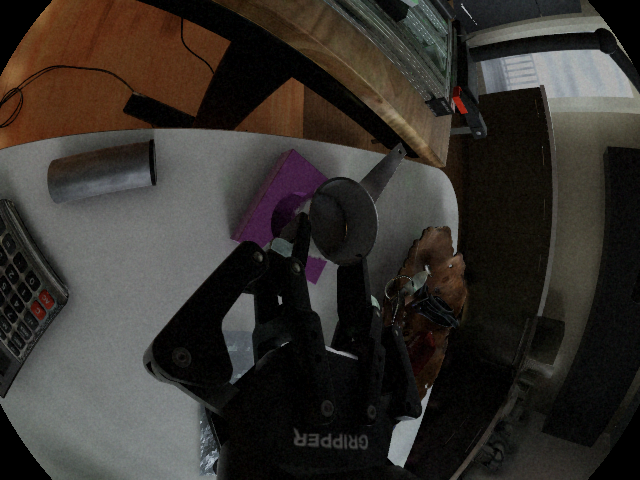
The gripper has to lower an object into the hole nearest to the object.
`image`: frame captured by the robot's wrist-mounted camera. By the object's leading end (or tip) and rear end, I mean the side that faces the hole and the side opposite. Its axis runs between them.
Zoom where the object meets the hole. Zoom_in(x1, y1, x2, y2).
zoom_in(250, 160, 390, 300)
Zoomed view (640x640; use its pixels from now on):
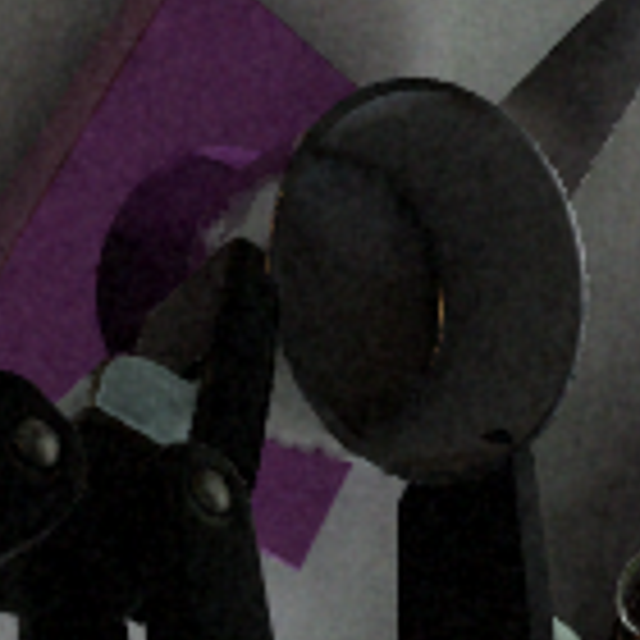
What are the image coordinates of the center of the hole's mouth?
[225, 288]
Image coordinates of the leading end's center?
[320, 298]
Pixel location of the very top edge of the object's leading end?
[324, 149]
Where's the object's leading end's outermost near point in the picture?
[181, 284]
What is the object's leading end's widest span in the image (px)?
307 px
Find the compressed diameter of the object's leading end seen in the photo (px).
255 px
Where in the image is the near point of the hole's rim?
[96, 274]
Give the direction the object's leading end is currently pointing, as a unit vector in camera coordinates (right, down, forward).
[-0.55, 0.04, 0.84]
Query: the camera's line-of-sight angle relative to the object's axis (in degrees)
34°
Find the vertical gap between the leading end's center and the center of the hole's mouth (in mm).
37 mm
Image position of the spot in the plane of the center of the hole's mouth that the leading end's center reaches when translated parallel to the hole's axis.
[204, 286]
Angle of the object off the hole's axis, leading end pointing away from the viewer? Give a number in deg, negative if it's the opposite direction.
2
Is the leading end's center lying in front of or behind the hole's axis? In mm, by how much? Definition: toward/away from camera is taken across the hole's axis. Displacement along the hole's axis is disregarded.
In front, 5 mm
